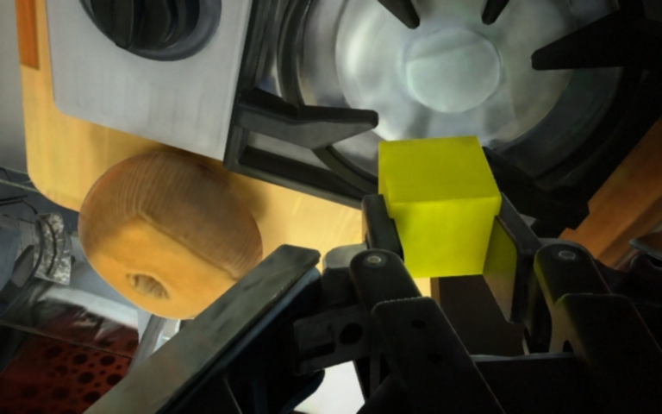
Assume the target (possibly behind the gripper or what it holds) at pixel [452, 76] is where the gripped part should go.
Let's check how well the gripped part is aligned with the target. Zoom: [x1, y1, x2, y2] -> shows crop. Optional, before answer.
[210, 0, 590, 380]
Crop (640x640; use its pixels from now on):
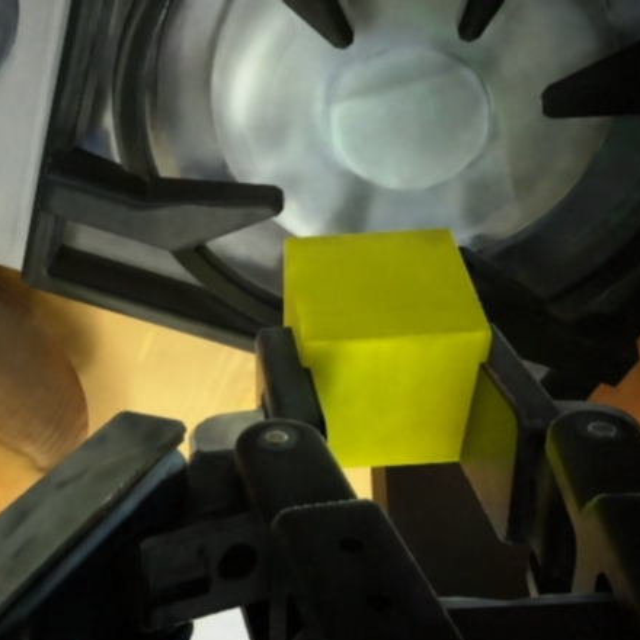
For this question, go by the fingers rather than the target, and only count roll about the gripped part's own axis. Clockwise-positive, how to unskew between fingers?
+2°
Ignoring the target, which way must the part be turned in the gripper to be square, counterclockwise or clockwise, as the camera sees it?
It must be turned clockwise in the gripper.
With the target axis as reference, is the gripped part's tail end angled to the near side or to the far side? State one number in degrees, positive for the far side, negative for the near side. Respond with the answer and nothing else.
-1
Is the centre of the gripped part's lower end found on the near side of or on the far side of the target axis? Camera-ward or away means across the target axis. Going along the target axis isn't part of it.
Far side
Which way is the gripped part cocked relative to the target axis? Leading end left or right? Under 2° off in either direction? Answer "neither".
Left
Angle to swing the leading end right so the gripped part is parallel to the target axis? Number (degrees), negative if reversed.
10
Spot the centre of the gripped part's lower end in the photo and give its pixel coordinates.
x=362, y=296
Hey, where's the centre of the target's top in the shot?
x=408, y=127
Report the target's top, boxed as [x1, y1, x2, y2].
[332, 57, 486, 191]
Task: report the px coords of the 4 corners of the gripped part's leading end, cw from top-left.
x=283, y=236, x=450, y=225, x=433, y=350, x=283, y=360
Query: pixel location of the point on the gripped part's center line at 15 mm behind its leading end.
x=376, y=349
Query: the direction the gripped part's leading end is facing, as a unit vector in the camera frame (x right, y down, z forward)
[-0.04, -0.66, 0.75]
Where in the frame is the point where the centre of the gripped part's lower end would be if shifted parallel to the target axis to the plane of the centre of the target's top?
x=364, y=201
